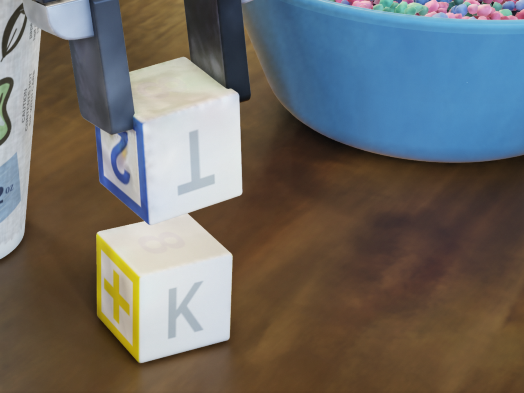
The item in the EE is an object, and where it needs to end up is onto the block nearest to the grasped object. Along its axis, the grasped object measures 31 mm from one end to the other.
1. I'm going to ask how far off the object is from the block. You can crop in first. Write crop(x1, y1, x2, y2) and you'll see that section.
crop(0, 10, 320, 330)
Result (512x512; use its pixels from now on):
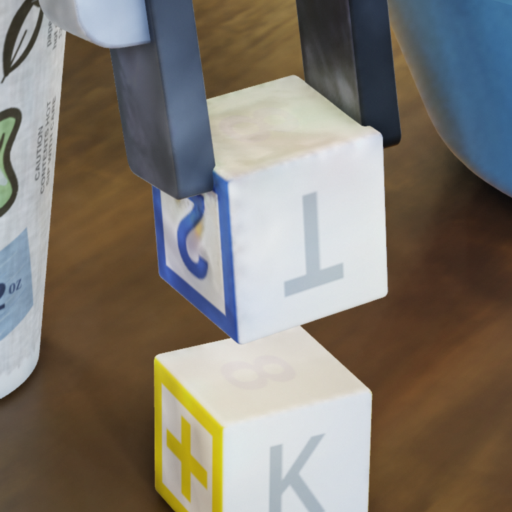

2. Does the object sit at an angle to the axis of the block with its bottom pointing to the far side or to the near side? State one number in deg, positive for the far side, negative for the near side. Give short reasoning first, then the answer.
If it were straight, the object would be seen about 63° from end-on
It's seen about 61° from end-on
Its top leans 63 - 61 = 2° to the near side, so its bottom points to the far side
Answer: 2

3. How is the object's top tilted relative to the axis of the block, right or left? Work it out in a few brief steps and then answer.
Bottom at [272, 287]
30 mm back along its center line: [263, 131]
If it were straight, that would be at [274, 128]
The difference has a component of 11.3 px left
At about 5.98 px/mm, that's 11.3 / 5.98 = 1.9 mm
Its top leans asin(1.9 / 30) = 4° that way, so its bottom points right
Answer: left

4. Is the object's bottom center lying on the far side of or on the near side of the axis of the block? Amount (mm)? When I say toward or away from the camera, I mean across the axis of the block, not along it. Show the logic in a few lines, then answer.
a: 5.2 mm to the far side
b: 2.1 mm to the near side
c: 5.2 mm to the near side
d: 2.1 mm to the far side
Bottom at [272, 287], block at [262, 371]
Gap along the axis ≈ 17.7 mm
Pushed straight on, it lands at [271, 377]
Its miss has a component of 5.6 px to the near side
Scale that way ≈ 2.72 px/mm
Offset = 5.6 / 2.72 = 2.1 mm
Answer: b

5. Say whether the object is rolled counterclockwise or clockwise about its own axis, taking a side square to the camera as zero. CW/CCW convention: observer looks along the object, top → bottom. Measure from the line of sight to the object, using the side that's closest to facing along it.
counterclockwise

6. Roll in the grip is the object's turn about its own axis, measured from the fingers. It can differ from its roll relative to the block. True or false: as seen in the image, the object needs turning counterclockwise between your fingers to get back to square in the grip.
False

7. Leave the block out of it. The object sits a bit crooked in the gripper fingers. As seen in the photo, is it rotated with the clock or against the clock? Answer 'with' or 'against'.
against

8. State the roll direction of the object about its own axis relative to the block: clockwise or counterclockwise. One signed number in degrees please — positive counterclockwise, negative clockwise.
3

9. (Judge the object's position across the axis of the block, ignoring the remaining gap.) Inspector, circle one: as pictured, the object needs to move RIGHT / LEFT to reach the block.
Left

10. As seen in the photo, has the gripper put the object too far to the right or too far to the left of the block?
It has put it too far to the right.
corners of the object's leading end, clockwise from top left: [155, 277], [303, 231], [391, 297], [239, 348]
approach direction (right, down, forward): [-0.04, 0.89, 0.45]
